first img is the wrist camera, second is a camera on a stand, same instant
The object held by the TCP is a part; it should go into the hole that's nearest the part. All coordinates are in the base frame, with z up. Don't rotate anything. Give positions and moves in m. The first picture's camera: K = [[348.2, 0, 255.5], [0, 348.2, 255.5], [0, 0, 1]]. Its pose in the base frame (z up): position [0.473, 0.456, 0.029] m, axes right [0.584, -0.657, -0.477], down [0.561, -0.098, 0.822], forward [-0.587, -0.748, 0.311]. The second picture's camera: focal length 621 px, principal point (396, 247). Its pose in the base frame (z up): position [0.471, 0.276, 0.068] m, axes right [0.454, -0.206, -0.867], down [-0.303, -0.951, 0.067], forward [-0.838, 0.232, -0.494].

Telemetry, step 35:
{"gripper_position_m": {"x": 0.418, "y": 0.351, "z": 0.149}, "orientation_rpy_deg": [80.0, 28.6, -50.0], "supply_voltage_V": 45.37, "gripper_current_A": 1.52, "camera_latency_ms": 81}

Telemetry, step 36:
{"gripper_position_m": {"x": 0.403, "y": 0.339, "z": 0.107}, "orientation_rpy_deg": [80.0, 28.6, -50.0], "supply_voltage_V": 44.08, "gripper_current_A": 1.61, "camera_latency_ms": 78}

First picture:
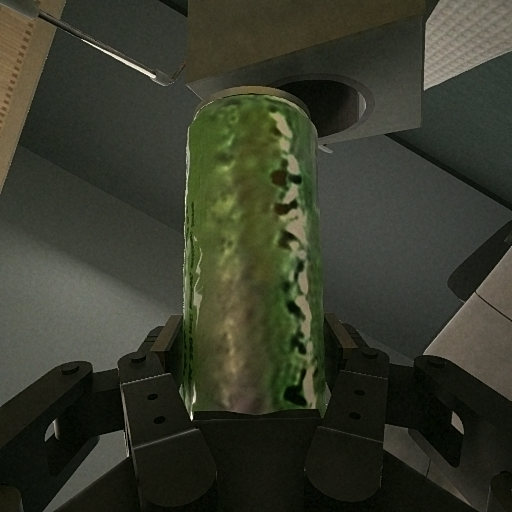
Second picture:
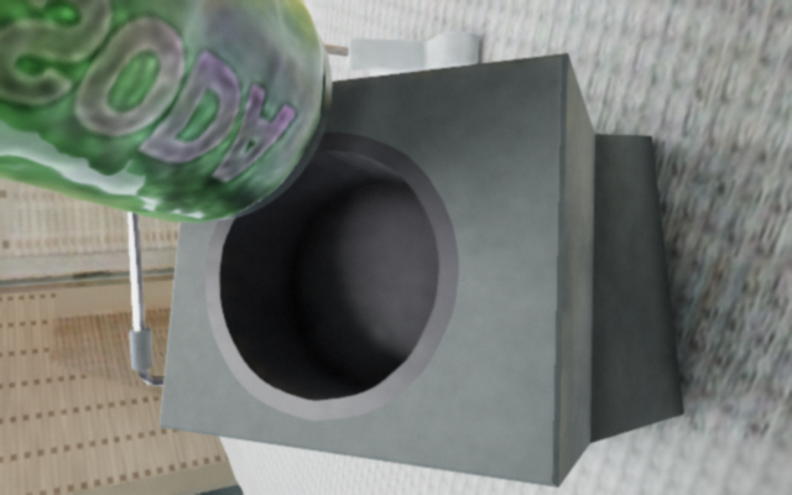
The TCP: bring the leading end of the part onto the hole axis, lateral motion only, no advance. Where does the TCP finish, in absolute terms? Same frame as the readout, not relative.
{"x": 0.407, "y": 0.301, "z": 0.104}
